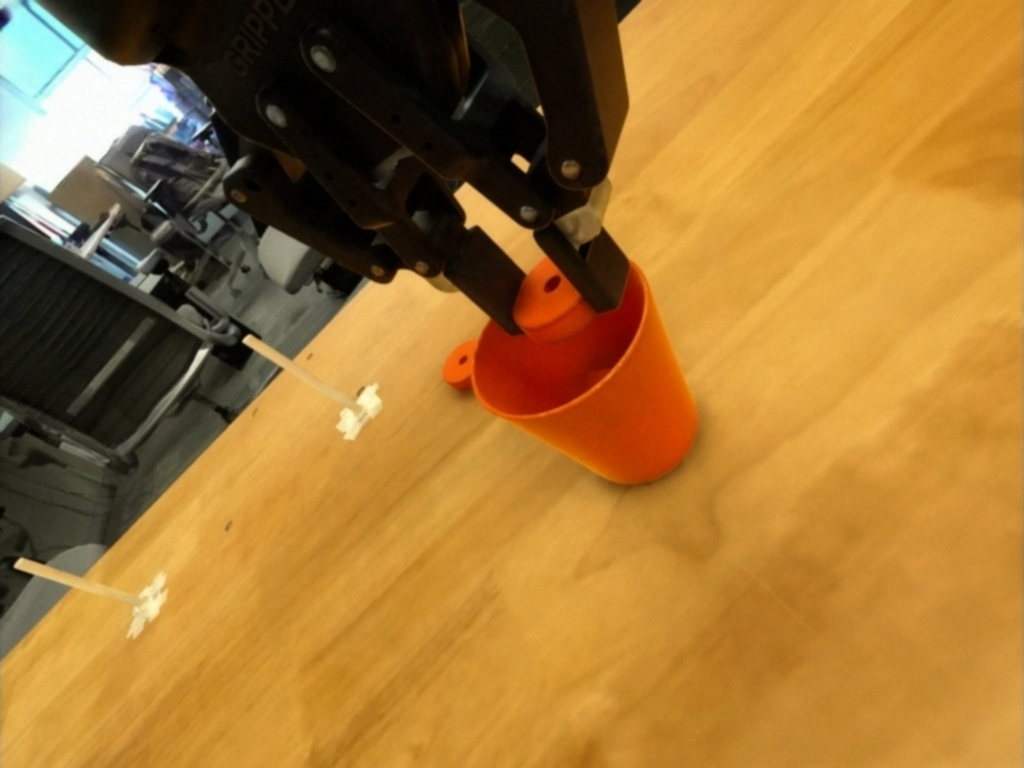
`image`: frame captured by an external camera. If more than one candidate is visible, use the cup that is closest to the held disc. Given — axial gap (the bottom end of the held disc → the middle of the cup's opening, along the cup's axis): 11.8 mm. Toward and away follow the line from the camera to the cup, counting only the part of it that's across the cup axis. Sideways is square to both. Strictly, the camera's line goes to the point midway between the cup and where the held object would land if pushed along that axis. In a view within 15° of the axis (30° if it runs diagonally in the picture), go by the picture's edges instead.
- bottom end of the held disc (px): (569, 302)

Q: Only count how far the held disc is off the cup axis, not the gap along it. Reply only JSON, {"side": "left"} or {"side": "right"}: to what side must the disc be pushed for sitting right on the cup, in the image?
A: {"side": "left"}
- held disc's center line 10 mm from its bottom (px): (552, 284)

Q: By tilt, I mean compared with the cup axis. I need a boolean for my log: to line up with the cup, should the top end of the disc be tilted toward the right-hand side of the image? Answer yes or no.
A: yes
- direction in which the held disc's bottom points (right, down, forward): [0.64, 0.51, 0.58]
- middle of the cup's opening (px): (551, 329)

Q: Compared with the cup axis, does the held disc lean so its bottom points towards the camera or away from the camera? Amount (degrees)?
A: towards, 3°
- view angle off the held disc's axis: 56°
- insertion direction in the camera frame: [0.57, 0.53, 0.64]

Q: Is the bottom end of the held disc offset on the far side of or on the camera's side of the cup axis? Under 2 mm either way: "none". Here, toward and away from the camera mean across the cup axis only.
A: camera's side

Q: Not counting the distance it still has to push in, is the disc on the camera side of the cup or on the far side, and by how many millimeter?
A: On the camera side, 10 mm.
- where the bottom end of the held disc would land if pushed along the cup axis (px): (585, 322)
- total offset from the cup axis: 15 mm
